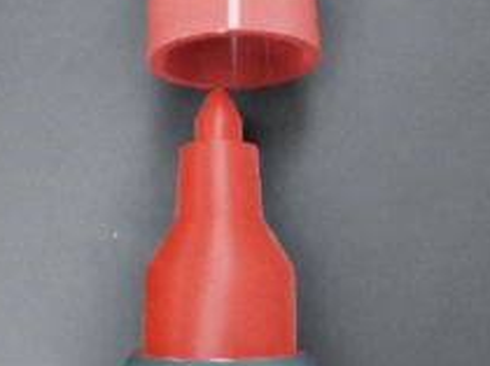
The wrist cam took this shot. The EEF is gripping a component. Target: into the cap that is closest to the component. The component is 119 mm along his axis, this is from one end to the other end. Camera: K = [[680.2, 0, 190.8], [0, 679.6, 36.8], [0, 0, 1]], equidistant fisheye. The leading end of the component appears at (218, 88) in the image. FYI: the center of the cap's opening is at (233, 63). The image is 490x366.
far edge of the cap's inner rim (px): (233, 86)
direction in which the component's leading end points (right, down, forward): [0.00, -0.93, 0.38]
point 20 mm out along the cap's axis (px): (239, 259)
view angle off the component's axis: 72°
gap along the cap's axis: 2.7 mm
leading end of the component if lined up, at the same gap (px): (234, 88)
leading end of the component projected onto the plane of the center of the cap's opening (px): (217, 63)
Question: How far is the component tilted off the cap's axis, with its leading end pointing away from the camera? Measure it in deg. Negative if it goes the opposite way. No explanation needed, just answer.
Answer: 0
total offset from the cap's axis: 1.7 mm
